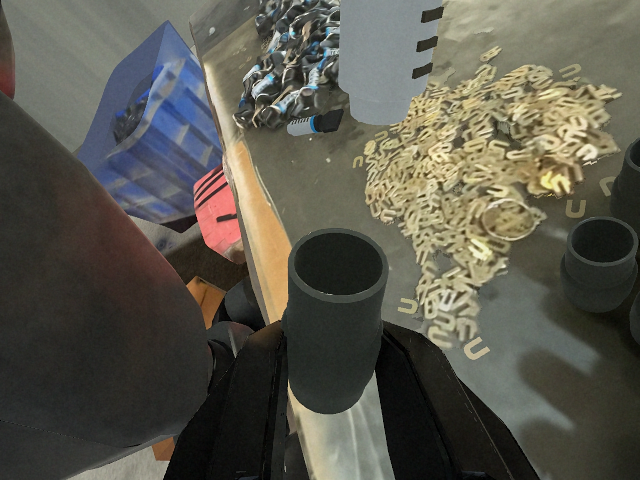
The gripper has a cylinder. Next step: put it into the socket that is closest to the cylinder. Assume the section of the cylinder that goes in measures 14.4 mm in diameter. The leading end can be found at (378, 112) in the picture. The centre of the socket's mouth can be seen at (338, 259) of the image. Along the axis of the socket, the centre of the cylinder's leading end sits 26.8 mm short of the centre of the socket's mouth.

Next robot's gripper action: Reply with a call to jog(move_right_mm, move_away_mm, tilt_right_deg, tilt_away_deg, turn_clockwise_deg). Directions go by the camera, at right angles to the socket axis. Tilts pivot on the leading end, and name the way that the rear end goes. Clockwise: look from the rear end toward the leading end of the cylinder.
jog(-4.4, -10.6, 2, 1, 0)
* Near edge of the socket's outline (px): (333, 294)
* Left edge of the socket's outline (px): (294, 254)
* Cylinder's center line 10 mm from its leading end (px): (385, 50)
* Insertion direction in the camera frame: [-0.02, 0.75, 0.66]
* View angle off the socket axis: 45°
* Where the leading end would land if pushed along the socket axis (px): (362, 229)
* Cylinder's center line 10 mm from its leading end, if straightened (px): (386, 50)
